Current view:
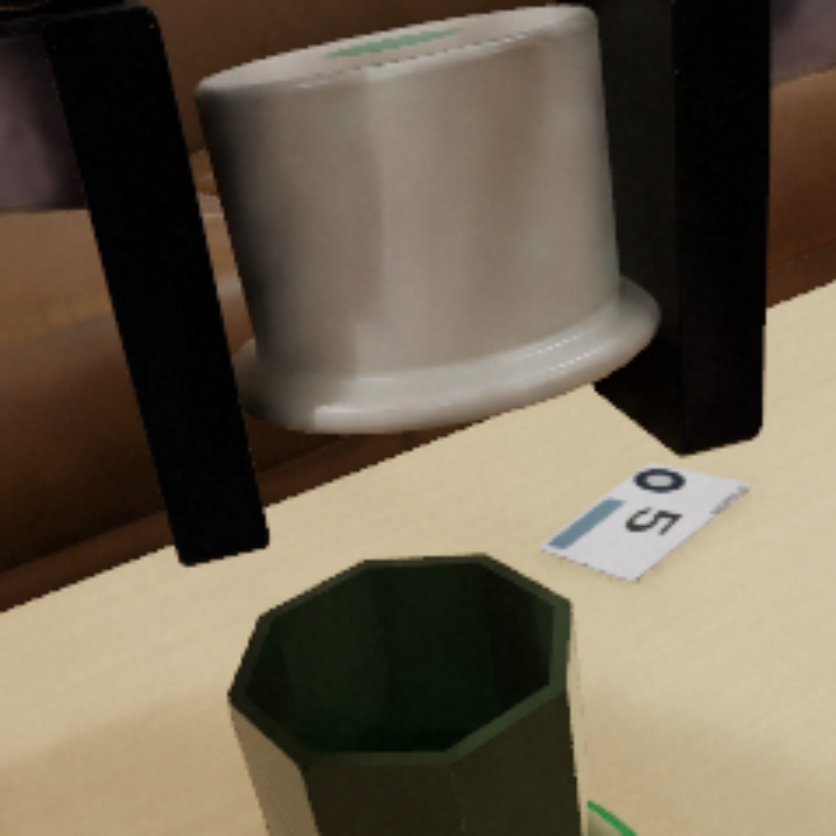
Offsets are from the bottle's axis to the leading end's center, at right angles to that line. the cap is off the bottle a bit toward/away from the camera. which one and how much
away, 15.9 mm
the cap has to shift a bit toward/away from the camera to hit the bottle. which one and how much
toward, 15.9 mm
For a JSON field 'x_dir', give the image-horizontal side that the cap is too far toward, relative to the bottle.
right
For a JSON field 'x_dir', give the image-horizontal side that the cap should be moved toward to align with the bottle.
left
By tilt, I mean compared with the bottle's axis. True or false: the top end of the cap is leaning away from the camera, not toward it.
True
